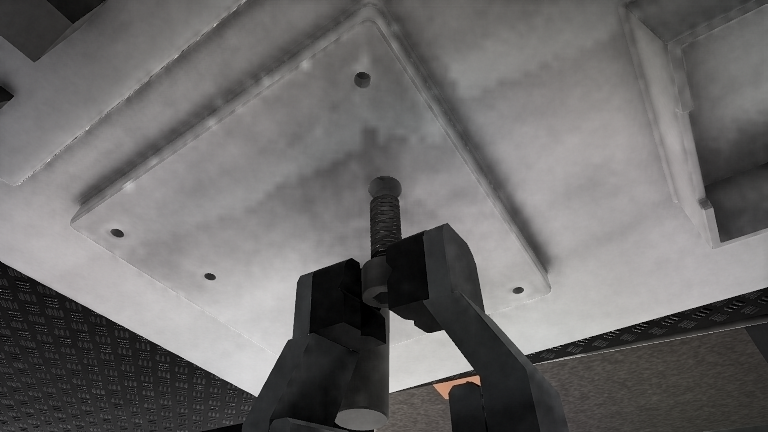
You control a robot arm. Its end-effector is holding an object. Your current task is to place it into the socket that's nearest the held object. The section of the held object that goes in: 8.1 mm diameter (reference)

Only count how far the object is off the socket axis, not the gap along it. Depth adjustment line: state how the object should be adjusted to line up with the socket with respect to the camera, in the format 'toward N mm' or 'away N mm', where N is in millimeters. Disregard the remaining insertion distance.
toward 3.5 mm
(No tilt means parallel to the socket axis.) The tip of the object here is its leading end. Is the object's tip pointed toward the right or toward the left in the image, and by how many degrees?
Toward the left, 3°
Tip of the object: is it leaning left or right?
Left.
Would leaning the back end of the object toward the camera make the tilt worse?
No
